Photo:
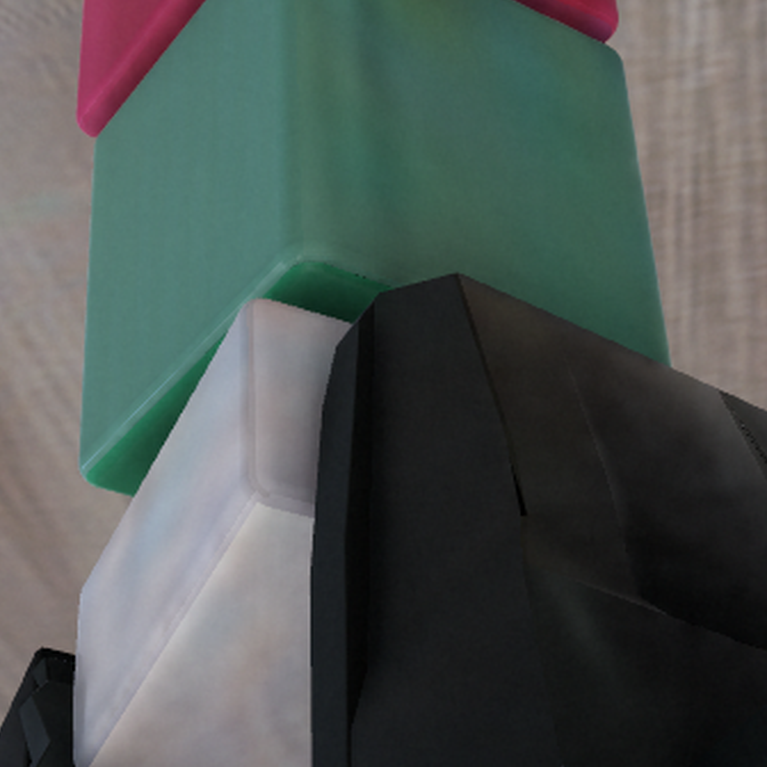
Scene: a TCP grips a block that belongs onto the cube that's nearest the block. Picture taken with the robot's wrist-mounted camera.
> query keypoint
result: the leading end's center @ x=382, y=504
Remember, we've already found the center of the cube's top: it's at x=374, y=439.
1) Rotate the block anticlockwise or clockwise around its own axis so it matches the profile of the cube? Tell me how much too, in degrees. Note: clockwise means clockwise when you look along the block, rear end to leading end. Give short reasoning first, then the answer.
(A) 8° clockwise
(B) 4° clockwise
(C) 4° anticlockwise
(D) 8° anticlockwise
Across its leading end, its midline runs from x=154, y=446 to x=587, y=556
Matched to the cube, that would run from x=170, y=424 to x=569, y=575
So it's rolled about 8° anticlockwise
Final answer: A
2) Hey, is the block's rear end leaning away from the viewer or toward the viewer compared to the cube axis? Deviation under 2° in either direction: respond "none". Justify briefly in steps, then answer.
Leading end at x=382, y=504
10 mm back along its center line: x=391, y=632
If it were straight, that would be at x=391, y=647
The difference has a component of 13.1 px toward the viewer
At about 7.17 px/mm, that's 13.1 / 7.17 = 1.8 mm
Its rear end leans asin(1.8 / 10) = 10° that way, so its leading end points away from the viewer
Final answer: toward
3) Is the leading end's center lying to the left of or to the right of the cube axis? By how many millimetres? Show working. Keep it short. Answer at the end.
Leading end at x=382, y=504, cube at x=374, y=439
Gap along the axis ≈ 4.9 mm
Pushed straight on, it lands at x=377, y=439
Its miss has a component of 2.7 px to the right
Scale that way ≈ 15.32 px/mm
Offset = 2.7 / 15.32 = 0.2 mm
Final answer: right, 0.2 mm
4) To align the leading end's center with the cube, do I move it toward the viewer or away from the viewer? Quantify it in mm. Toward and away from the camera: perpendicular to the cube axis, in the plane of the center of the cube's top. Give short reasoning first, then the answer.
Leading end at x=382, y=504, cube at x=374, y=439
Gap along the axis ≈ 4.9 mm
Pushed straight on, it lands at x=377, y=439
Its miss has a component of 0.1 px toward the viewer
Scale that way ≈ 8.01 px/mm
Offset = 0.1 / 8.01 = 0.0 mm
Final answer: 0.0 mm
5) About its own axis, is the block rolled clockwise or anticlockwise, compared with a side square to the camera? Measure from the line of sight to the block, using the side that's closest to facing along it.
clockwise
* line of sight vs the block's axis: 50°
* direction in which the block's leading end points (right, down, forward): [-0.09, -0.71, 0.70]
